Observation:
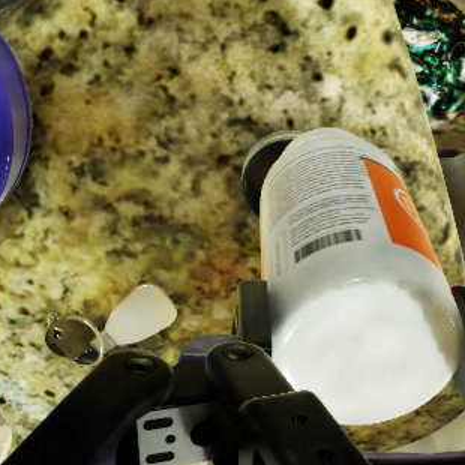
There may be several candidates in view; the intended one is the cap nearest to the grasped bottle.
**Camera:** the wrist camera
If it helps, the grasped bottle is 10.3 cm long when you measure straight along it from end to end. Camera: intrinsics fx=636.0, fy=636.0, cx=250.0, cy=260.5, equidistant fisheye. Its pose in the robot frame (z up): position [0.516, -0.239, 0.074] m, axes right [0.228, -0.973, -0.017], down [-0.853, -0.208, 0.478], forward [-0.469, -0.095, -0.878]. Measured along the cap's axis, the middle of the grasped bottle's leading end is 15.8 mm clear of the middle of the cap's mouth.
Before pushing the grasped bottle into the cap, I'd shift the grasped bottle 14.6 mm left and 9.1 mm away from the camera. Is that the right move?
Not yet. Tilt the grasped bottle's tail end 5 degrees towards the camera, pivoting on its leading end. Then make that move, and guide it straight in.
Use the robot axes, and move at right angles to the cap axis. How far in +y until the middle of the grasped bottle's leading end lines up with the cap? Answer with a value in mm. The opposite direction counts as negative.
9.4
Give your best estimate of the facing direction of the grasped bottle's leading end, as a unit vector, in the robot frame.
[0.08, 0.03, -1.00]
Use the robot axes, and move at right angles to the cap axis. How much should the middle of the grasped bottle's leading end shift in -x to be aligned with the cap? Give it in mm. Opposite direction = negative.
14.4
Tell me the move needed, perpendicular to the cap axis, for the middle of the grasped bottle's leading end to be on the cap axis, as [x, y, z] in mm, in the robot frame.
[-14.4, 9.4, 0.0]
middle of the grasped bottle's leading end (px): (326, 172)
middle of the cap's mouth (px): (290, 185)
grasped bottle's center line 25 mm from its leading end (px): (333, 204)
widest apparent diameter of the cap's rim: 92 px
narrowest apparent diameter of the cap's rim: 84 px
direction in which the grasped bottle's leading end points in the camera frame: [0.00, -0.56, 0.83]
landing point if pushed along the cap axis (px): (322, 158)
